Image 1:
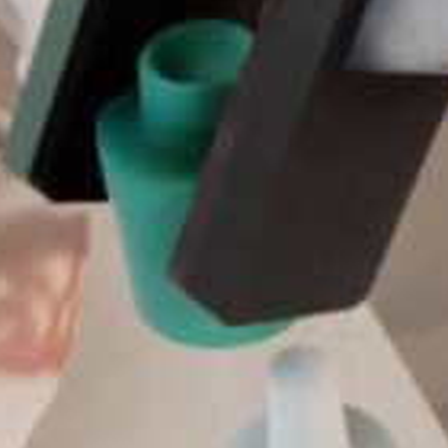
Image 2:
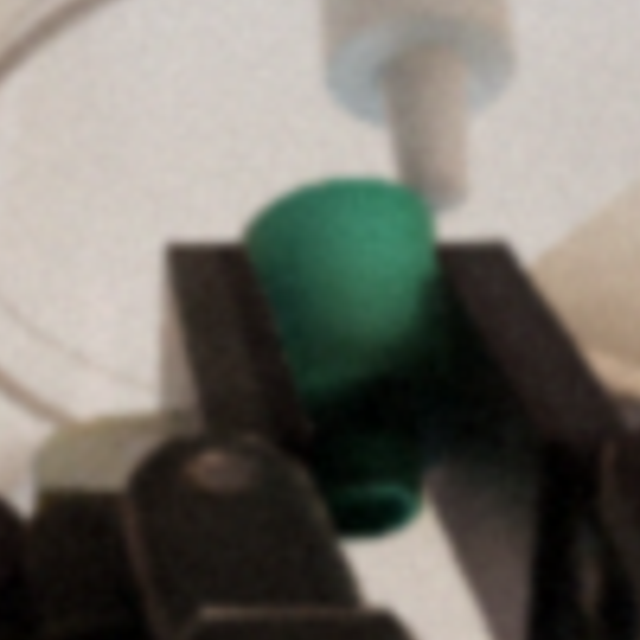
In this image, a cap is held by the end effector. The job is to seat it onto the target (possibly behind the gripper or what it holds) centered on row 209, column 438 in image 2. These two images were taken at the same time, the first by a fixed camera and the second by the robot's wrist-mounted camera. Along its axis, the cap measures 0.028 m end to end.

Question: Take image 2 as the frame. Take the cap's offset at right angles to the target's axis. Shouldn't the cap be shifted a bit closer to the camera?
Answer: No
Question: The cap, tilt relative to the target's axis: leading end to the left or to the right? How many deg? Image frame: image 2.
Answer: 0 degrees
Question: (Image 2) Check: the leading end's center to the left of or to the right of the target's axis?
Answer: Left
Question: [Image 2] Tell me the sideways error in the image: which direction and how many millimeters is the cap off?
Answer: Left, 9 mm
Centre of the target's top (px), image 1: (300, 356)
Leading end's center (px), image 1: (227, 285)
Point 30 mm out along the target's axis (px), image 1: (280, 101)
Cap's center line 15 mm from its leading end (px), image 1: (212, 165)
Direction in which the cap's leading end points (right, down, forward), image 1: [0.14, 0.76, 0.64]
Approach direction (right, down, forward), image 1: [0.13, 0.76, 0.64]
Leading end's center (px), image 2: (334, 232)
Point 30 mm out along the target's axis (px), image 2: (479, 513)
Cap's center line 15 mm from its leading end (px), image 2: (347, 379)
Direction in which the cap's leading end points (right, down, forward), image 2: [0.01, -0.81, 0.59]
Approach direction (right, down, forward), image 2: [0.01, -0.81, 0.59]
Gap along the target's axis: 3 mm
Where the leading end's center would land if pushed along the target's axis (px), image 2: (331, 205)
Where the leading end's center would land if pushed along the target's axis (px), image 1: (229, 307)
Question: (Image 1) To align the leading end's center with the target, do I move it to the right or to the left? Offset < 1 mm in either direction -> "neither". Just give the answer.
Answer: Right
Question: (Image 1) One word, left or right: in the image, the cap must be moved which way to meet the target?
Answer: right
